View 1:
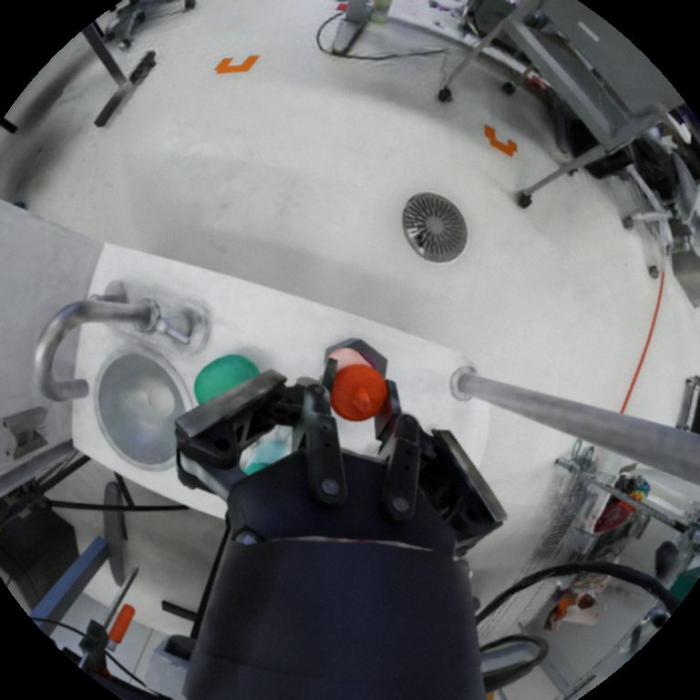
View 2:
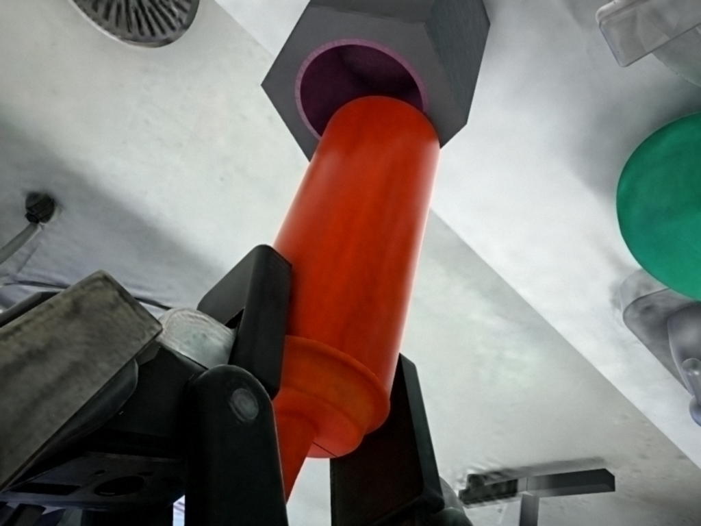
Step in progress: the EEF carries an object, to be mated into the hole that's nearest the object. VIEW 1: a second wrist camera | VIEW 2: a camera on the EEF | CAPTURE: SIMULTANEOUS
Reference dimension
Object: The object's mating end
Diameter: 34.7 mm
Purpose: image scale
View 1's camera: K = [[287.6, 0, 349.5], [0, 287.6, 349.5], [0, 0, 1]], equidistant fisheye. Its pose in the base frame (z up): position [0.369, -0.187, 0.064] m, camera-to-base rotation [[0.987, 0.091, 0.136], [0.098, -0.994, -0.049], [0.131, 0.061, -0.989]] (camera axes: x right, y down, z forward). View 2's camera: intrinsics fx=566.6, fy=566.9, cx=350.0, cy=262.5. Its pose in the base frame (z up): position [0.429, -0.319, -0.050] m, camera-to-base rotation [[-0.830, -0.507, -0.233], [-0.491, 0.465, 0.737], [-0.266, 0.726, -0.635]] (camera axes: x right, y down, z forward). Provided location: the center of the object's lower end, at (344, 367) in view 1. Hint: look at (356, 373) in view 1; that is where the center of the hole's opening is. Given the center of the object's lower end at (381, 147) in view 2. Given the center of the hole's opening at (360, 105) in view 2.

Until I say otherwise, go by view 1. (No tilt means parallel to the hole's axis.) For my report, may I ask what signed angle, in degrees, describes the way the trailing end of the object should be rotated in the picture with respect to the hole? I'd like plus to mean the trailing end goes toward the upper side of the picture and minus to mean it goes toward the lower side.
+4°

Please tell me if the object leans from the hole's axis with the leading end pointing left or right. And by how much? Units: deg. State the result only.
Right, 1 deg

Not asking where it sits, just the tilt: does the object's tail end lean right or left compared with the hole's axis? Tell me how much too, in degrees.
Left, 1 deg

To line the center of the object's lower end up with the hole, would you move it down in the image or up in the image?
Down

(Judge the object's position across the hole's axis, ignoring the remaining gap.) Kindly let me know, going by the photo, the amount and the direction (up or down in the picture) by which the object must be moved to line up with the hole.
Down, 6 mm

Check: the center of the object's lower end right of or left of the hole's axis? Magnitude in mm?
Left, 12 mm

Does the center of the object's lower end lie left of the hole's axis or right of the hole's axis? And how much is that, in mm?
Left, 12 mm

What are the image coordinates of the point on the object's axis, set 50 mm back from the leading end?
(351, 380)

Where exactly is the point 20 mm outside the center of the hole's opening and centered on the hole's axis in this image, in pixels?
(360, 377)

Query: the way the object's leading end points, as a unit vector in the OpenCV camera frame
[-0.11, -0.12, 0.99]

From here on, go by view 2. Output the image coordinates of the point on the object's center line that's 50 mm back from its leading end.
(342, 267)

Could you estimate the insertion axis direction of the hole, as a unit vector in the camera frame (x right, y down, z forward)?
[0.27, -0.73, 0.63]

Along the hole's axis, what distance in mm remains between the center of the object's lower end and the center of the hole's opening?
4 mm

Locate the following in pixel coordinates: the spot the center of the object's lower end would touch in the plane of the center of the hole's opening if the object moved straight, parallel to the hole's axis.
(385, 139)

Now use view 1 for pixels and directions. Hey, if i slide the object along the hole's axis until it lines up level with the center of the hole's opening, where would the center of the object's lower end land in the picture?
(344, 366)

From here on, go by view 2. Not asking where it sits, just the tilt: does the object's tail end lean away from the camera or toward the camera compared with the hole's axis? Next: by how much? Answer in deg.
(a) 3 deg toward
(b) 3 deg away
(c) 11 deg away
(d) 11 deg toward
a

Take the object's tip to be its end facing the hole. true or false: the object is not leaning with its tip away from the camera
false

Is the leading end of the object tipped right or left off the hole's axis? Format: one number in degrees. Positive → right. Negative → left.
-2

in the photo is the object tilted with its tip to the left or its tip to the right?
left
